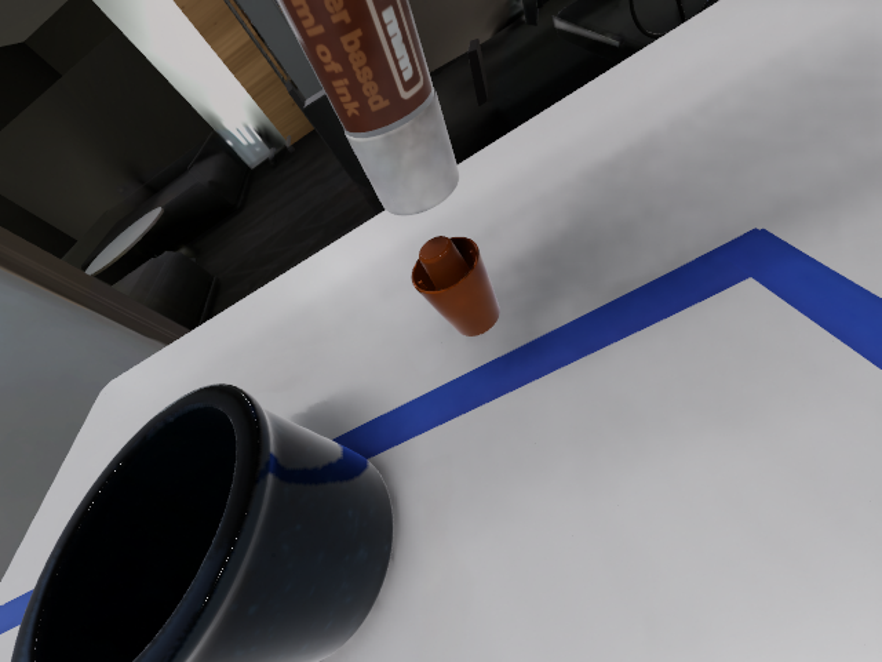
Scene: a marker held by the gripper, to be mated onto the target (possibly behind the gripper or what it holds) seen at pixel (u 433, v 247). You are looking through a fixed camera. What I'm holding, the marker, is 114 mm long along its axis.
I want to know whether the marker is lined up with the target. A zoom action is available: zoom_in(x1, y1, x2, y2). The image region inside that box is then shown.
zoom_in(210, 0, 560, 350)
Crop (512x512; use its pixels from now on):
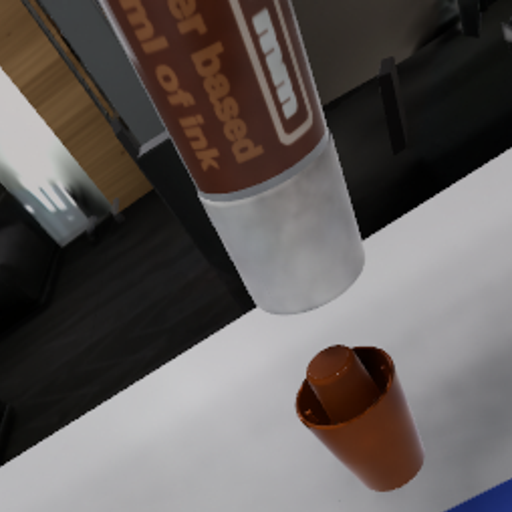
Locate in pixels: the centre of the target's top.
(327, 361)
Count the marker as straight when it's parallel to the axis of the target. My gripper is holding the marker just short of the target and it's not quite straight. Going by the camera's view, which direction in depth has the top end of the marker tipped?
Toward the camera
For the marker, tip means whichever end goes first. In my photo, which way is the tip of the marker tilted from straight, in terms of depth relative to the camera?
Away from the camera
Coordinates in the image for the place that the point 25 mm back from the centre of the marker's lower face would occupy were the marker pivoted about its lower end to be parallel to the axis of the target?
(201, 84)
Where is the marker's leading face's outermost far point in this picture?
(292, 249)
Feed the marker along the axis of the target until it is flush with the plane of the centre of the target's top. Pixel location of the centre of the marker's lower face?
(342, 336)
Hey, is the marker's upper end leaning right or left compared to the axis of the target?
Right
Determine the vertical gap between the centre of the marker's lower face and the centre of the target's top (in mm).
12.0 mm
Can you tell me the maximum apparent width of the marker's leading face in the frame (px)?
121 px
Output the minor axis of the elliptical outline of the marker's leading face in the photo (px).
65 px
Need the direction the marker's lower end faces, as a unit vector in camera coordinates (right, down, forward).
[0.30, 0.53, 0.79]
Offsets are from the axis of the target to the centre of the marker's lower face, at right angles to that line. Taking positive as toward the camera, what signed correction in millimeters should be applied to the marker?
+3.9 mm
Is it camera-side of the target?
No.
